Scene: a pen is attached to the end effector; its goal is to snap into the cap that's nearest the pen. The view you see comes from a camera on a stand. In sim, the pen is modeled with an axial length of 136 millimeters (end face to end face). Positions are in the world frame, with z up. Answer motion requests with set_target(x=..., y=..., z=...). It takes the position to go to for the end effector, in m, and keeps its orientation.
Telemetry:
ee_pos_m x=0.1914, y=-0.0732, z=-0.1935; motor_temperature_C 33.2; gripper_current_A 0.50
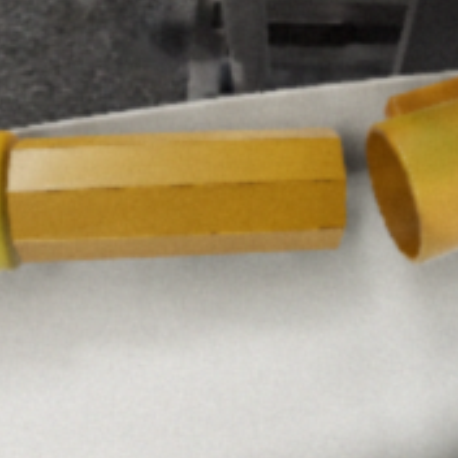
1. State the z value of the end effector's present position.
-0.1935
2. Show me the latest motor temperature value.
33.2 C
